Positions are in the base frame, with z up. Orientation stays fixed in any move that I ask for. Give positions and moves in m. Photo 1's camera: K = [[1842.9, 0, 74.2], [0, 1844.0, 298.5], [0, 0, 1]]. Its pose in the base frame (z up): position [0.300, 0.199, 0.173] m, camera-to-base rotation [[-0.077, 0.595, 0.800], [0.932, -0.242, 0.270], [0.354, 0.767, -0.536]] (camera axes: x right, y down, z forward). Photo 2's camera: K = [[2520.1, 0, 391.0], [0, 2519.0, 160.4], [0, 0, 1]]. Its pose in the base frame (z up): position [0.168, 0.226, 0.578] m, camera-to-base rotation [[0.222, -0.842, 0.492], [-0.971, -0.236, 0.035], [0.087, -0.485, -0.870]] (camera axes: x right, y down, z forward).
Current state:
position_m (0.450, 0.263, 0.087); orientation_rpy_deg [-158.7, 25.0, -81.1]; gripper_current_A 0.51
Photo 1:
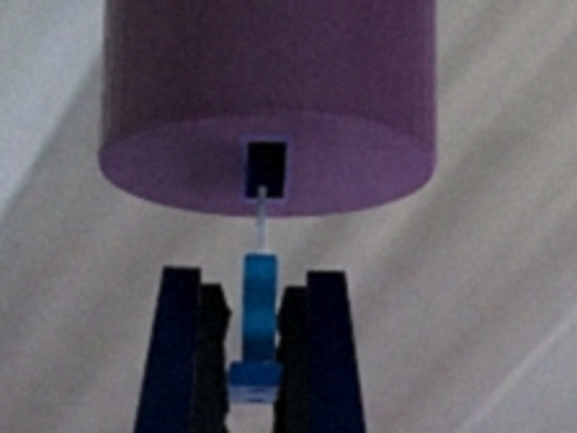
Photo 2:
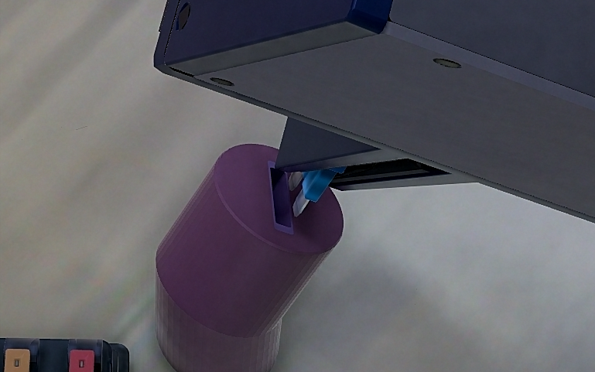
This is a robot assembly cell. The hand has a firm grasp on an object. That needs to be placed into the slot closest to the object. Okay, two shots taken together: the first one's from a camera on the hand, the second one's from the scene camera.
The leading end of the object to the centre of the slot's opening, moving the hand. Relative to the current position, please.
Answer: (0.002, 0.003, -0.005)
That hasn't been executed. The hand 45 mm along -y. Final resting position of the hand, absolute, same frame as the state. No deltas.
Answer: (0.450, 0.218, 0.087)
